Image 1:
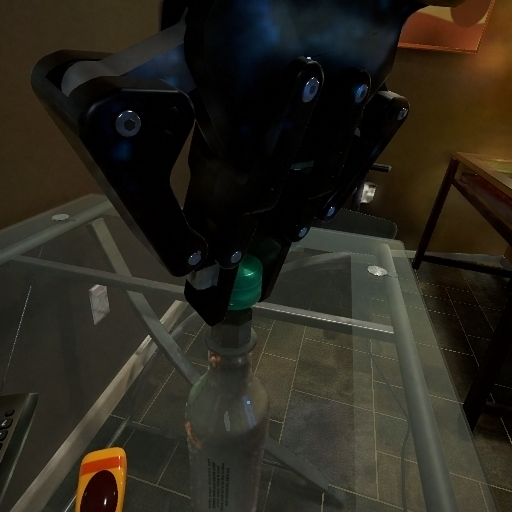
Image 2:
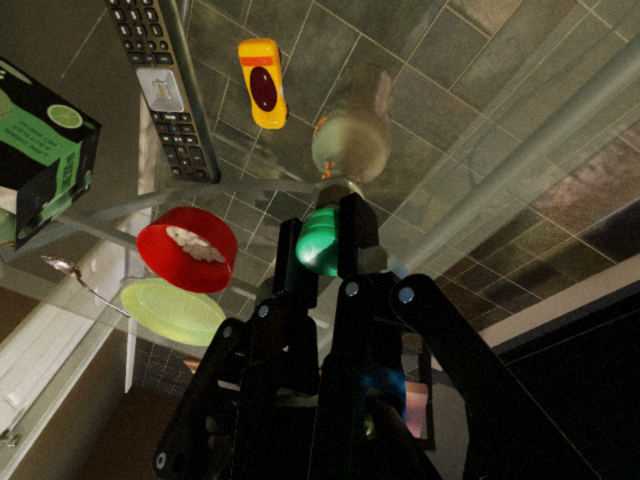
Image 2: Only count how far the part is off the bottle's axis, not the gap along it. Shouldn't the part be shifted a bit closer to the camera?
No
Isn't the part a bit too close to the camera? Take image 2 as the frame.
Yes
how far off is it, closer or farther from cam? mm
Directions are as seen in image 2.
closer, 1.7 mm
